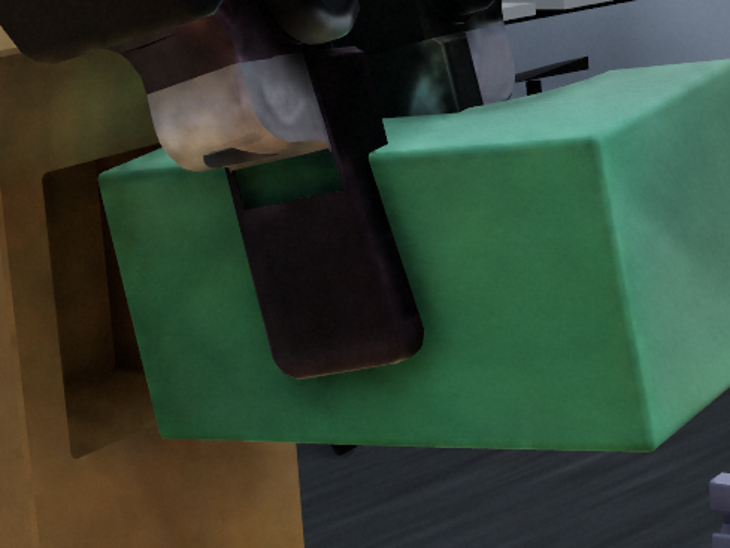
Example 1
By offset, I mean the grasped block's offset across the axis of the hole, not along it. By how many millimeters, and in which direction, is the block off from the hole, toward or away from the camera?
4.3 mm away from the camera
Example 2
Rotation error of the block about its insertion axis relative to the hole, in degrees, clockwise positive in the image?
-6
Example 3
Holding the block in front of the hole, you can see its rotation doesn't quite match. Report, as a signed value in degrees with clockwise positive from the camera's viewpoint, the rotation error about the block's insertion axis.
-6 degrees
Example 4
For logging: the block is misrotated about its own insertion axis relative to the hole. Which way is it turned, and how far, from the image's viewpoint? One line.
counterclockwise 6 degrees
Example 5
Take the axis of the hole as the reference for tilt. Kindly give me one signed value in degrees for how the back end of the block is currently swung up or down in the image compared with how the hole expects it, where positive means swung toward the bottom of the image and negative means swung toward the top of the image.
-5°
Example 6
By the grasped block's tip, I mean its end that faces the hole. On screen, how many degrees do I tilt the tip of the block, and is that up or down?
5°, up
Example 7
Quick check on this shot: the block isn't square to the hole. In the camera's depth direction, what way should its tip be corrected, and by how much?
Toward the camera, 3°
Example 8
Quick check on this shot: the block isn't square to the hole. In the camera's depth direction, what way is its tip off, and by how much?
Away from the camera, 3°
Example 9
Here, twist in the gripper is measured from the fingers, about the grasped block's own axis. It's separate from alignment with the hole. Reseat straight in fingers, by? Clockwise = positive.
+7°
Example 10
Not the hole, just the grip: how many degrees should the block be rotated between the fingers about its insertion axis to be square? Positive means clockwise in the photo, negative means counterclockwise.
7°
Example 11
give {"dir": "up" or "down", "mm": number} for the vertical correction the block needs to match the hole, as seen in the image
{"dir": "down", "mm": 3.5}
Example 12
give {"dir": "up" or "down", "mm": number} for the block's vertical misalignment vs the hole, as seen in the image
{"dir": "up", "mm": 3.5}
